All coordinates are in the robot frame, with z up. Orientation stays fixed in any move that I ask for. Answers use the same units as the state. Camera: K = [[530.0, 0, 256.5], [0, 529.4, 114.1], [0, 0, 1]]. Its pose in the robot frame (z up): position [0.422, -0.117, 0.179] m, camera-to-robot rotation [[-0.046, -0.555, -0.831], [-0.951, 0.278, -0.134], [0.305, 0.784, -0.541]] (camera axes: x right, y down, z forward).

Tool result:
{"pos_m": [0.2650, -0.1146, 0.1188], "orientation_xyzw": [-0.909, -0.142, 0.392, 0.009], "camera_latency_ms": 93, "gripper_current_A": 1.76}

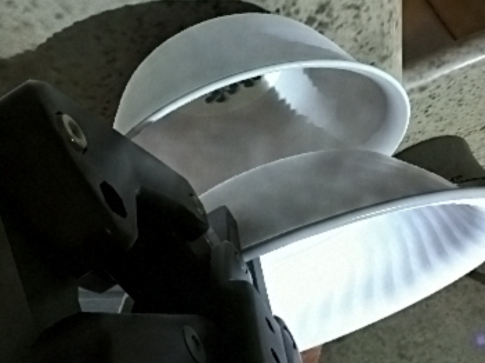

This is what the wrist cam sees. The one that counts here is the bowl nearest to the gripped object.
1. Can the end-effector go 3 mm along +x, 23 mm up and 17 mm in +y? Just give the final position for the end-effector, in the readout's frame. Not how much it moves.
[0.2680, -0.0976, 0.1418]
